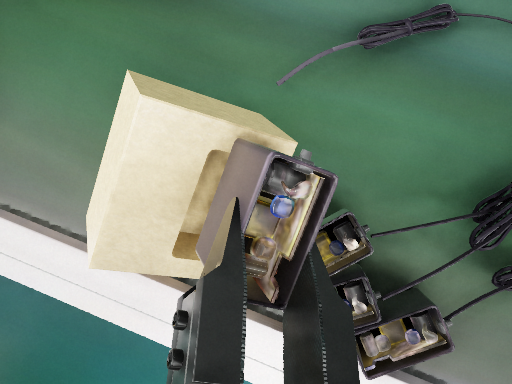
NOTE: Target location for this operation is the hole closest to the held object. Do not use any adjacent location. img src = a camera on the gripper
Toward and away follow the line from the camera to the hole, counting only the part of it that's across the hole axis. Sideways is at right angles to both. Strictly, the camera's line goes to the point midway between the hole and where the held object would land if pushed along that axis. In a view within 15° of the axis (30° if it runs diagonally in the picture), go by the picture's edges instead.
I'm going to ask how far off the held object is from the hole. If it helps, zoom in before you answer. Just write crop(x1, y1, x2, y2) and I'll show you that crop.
crop(90, 0, 380, 290)
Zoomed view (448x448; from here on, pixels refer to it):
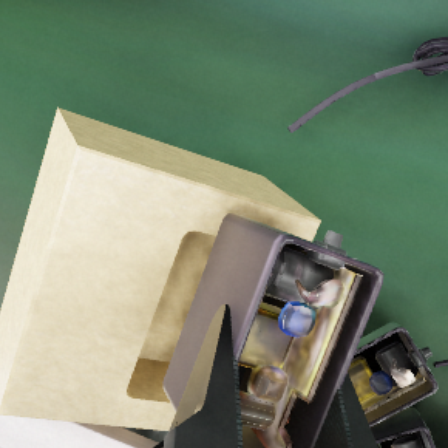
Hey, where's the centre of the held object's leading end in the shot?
(236, 314)
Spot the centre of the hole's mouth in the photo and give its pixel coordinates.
(201, 325)
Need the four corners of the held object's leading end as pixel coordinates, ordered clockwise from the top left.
(224, 208), (312, 242), (247, 410), (158, 388)
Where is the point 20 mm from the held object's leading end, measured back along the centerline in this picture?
(261, 336)
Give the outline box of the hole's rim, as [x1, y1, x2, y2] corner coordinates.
[123, 228, 280, 408]
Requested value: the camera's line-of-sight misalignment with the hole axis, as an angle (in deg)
34
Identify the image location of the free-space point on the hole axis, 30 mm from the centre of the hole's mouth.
(237, 386)
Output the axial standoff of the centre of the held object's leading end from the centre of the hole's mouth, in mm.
8.6
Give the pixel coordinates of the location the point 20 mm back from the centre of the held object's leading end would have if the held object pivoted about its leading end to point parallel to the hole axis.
(264, 353)
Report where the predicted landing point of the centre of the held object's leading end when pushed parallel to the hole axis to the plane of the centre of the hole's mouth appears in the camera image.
(225, 299)
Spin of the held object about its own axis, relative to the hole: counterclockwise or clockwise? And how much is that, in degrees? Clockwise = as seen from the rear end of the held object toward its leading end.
3 degrees clockwise
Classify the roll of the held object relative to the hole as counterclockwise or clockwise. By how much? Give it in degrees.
3 degrees clockwise
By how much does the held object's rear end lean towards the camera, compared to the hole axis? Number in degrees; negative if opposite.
+13
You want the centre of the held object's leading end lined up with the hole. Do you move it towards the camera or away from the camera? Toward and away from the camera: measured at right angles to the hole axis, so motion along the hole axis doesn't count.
Away
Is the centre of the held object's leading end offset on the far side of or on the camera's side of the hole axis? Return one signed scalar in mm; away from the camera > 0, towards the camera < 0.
-2.7
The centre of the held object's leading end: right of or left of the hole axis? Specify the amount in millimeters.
9.6 mm right
